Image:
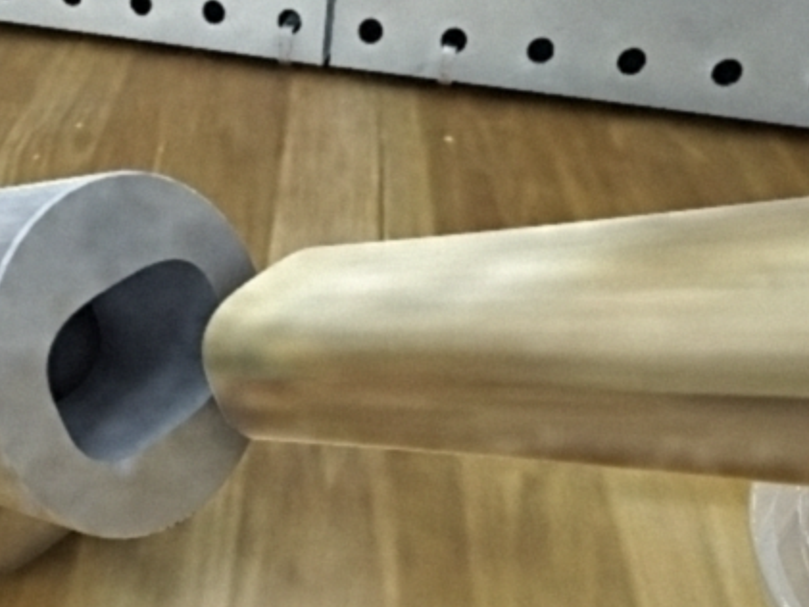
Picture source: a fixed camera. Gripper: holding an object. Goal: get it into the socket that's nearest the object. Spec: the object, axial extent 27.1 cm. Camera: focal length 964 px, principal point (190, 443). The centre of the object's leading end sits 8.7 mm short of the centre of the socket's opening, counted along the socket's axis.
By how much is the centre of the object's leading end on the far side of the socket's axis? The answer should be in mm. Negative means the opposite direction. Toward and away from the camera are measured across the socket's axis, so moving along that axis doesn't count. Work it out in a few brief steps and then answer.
Leading end at (280, 341), socket at (145, 359)
Gap along the axis ≈ 8.7 mm
Pushed straight in, it lands at (233, 339)
Its miss has a component of 86.1 px further from the camera
Scale that way ≈ 5.83 px/mm
Offset = 86.1 / 5.83 = 14.8 mm
Answer: 14.8
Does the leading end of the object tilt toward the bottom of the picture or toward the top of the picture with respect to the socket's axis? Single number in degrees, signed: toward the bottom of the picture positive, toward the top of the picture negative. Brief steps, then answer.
Leading end at (280, 341)
50 mm back along its center line: (681, 337)
If it were straight, that would be at (694, 365)
The difference has a component of 26.0 px toward the top of the picture
At about 11.59 px/mm, that's 26.0 / 11.59 = 2.2 mm
Its back end leans asin(2.2 / 50) = 3° that way, so its leading end points toward the bottom of the picture
Answer: 3
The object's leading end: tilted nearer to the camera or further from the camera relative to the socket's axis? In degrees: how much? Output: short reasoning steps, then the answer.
If it were straight, the object would be seen about 47° from end-on
It's seen about 43° from end-on
Its back end leans 47 - 43 = 4° nearer to the camera, so its leading end points further from the camera
Answer: 4° further
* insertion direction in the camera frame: [-0.66, -0.12, 0.74]
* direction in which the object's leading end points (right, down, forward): [-0.61, -0.08, 0.79]
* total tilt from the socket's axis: 4°
